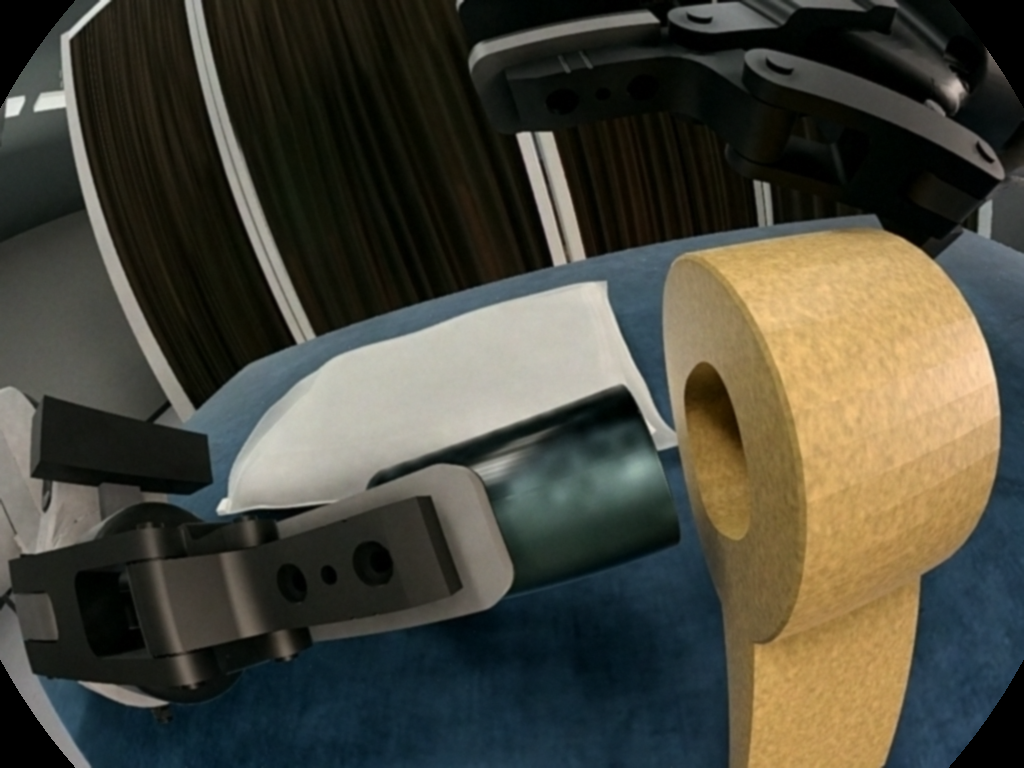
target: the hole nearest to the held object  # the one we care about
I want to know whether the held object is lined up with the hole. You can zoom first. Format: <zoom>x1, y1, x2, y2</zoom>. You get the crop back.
<zoom>460, 280, 830, 650</zoom>
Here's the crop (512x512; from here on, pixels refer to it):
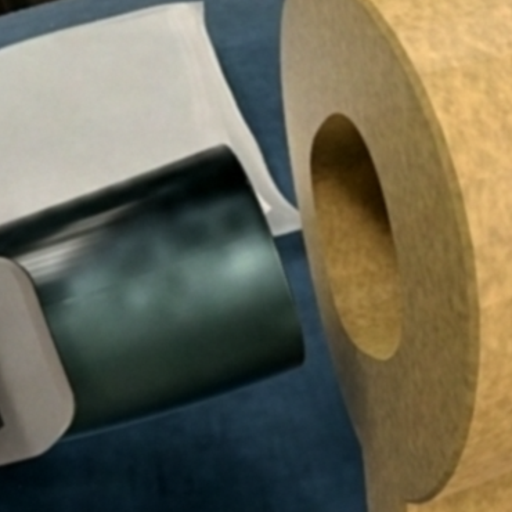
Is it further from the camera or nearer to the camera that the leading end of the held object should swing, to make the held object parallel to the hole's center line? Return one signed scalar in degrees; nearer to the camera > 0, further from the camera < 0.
2
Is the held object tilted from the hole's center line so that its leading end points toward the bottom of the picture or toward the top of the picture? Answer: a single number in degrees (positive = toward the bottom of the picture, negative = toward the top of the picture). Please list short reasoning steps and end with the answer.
Leading end at (258, 255)
30 mm back along its center line: (56, 324)
If it were straight, that would be at (51, 293)
The difference has a component of 31.0 px toward the bottom of the picture
At about 6.85 px/mm, that's 31.0 / 6.85 = 4.5 mm
Its back end leans asin(4.5 / 30) = 9° that way, so its leading end points toward the top of the picture
Answer: -9
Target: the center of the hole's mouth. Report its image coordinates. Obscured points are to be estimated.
(348, 238)
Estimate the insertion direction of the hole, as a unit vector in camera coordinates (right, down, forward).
[0.96, -0.21, -0.20]
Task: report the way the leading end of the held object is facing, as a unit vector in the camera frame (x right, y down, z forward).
[0.93, -0.34, -0.13]
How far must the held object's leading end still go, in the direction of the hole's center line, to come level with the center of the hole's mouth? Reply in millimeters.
13.3 mm
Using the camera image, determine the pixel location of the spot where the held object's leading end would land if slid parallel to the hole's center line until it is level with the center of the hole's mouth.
(348, 234)
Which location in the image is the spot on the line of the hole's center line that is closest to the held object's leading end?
(258, 259)
